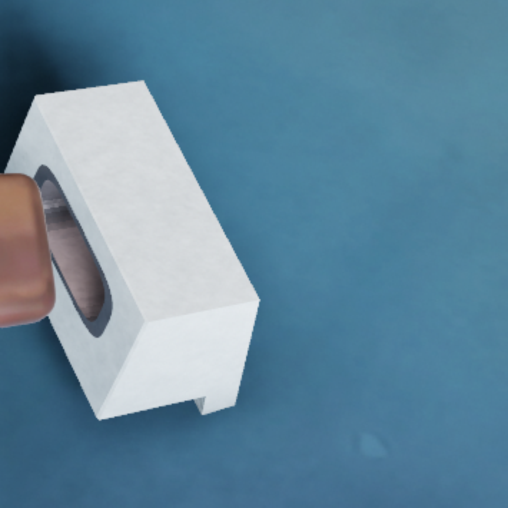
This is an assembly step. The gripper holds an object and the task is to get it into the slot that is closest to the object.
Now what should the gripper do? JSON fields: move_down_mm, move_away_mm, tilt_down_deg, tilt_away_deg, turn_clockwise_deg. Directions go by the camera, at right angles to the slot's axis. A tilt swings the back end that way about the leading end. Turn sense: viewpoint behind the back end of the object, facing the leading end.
{"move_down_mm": 2.0, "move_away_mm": 11.0, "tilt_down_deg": 5, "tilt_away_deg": -8, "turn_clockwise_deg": -23}

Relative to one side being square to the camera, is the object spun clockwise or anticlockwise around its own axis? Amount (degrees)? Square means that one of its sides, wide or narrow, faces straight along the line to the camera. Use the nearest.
anticlockwise, 12°
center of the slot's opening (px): [69, 250]
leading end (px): [45, 246]
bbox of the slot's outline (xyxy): [36, 180, 104, 321]
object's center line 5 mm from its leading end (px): [24, 248]
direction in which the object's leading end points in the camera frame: [0.90, -0.07, 0.42]
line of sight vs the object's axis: 73°
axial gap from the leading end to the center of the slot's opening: 11.5 mm
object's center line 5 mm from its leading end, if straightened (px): [26, 249]
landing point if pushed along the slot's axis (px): [88, 238]
